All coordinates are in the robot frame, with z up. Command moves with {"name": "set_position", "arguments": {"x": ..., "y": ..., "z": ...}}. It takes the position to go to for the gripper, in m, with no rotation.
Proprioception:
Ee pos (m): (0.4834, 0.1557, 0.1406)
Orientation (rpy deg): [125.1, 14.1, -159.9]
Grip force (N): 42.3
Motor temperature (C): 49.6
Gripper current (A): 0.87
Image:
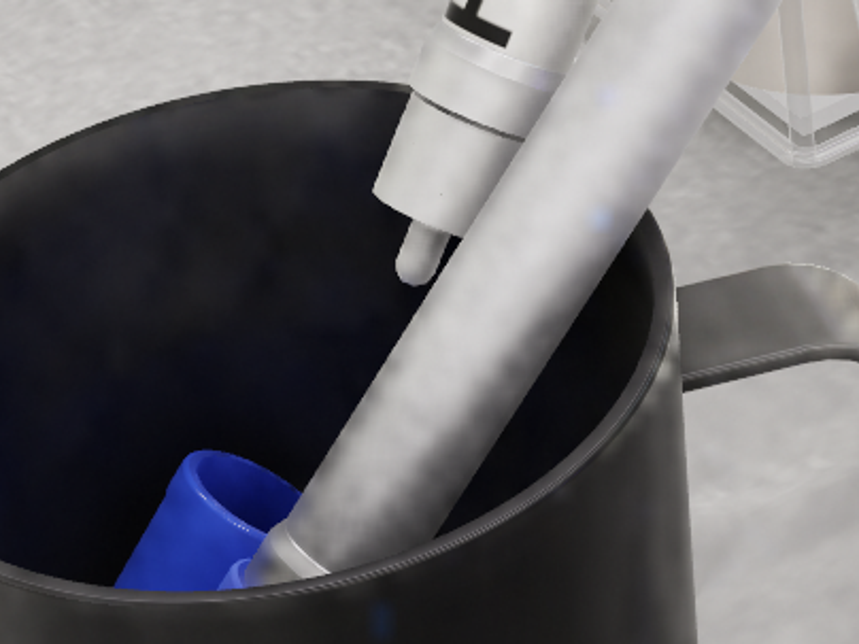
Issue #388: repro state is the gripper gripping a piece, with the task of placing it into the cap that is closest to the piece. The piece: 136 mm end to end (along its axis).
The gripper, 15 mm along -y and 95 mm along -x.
{"name": "set_position", "arguments": {"x": 0.3884, "y": 0.1407, "z": 0.1406}}
